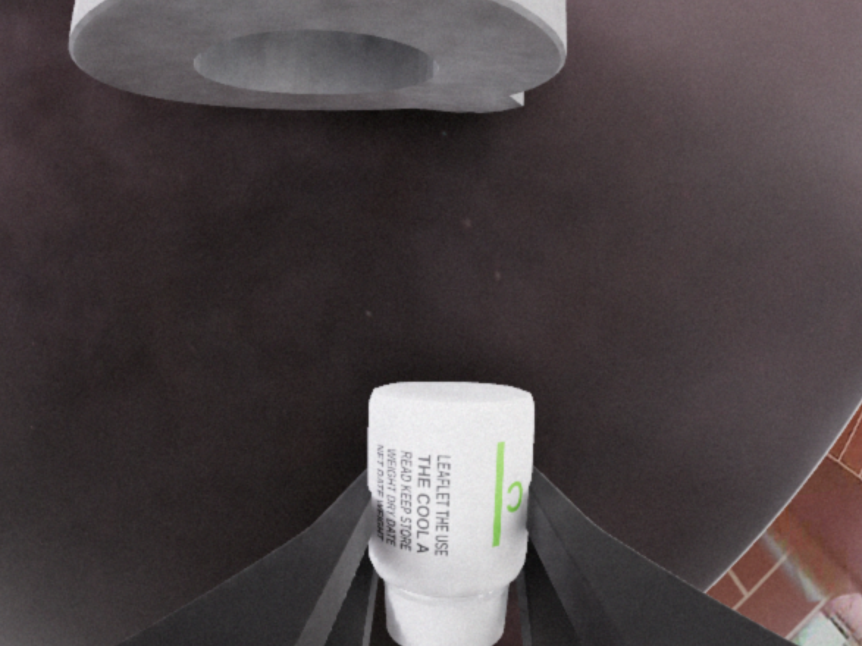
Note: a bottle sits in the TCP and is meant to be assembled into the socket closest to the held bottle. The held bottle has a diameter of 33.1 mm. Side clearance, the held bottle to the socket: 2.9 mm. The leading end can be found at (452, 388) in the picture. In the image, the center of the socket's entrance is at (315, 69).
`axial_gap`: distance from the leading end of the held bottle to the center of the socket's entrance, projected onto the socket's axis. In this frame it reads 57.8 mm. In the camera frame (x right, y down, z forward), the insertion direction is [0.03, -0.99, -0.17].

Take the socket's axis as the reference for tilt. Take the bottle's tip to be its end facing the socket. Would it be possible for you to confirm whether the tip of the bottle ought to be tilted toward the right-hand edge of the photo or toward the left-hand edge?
It ought to be tilted toward the left-hand edge.

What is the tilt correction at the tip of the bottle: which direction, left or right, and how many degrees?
Left, 2°

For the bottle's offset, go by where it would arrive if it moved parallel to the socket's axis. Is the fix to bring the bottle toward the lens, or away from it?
Toward the lens, 14.0 mm.

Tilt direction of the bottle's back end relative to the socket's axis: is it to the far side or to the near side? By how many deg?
15 degrees to the near side

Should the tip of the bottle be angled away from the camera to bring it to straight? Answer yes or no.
no

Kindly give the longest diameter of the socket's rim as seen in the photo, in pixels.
244

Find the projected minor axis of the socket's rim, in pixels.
64

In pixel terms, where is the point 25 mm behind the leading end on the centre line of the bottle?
(448, 505)

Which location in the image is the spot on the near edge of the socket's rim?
(293, 29)

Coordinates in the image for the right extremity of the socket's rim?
(438, 71)

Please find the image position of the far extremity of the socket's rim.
(329, 94)

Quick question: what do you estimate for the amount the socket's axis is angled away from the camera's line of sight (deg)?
75

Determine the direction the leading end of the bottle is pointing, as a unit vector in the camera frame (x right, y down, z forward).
[0.03, -0.99, 0.10]

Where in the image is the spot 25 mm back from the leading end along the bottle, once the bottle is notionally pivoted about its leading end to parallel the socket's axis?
(448, 492)

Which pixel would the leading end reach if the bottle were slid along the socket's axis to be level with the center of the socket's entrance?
(461, 91)
